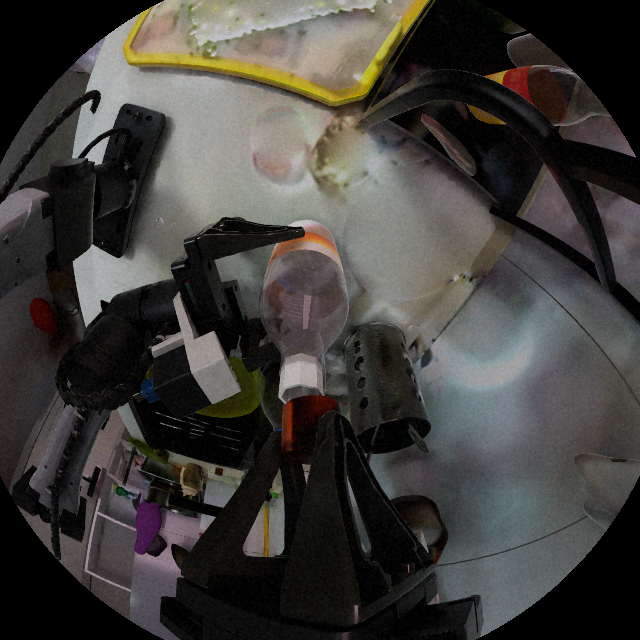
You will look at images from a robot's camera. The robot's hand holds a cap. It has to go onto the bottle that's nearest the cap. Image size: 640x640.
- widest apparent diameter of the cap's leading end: 58 px
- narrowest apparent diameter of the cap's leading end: 28 px
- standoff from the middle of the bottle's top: 8 mm
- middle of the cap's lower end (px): [311, 410]
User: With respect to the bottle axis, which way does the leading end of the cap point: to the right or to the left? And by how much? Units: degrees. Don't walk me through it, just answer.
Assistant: left, 2 degrees
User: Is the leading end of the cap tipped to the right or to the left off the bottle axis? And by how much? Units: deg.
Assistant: left, 2 degrees
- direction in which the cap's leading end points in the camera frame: [-0.06, -0.64, 0.77]
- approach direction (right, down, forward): [-0.03, -0.61, 0.79]
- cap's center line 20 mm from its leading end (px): [313, 449]
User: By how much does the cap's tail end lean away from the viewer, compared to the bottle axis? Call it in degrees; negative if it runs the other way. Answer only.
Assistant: 2
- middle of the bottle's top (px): [301, 397]
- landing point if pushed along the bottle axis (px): [311, 396]
